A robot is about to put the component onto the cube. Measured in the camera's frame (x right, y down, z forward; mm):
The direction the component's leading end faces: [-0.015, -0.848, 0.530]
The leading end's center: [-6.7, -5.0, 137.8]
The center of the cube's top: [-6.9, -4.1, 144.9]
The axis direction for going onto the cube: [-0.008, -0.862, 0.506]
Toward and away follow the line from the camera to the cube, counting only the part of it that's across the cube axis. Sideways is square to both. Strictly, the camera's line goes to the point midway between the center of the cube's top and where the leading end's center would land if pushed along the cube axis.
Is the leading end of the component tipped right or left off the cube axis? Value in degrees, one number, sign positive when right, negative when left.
-0.3

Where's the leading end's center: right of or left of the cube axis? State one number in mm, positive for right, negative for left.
0

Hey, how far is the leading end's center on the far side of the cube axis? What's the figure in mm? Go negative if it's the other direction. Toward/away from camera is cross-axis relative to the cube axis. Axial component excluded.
-7

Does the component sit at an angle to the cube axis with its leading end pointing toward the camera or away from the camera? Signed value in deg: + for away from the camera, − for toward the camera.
+1.6
